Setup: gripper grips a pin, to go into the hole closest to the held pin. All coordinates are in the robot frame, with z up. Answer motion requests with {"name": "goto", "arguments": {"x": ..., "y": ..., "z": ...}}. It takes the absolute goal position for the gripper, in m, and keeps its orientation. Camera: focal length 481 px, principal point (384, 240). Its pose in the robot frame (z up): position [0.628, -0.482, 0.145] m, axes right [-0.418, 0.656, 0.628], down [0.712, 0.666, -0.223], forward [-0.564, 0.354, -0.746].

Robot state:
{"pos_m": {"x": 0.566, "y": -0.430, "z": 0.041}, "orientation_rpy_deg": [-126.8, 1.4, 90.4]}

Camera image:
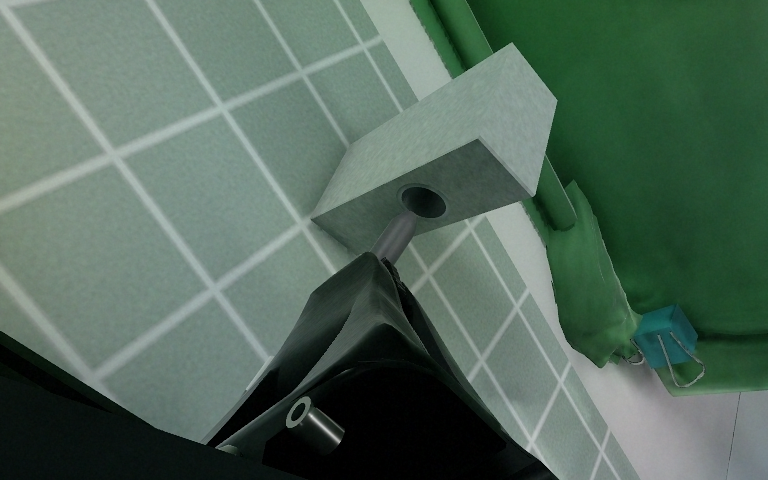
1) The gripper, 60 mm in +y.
{"name": "goto", "arguments": {"x": 0.566, "y": -0.370, "z": 0.041}}

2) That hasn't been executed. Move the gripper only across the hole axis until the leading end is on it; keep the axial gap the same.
{"name": "goto", "arguments": {"x": 0.566, "y": -0.429, "z": 0.043}}

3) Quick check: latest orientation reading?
[-126.8, 1.4, 90.4]
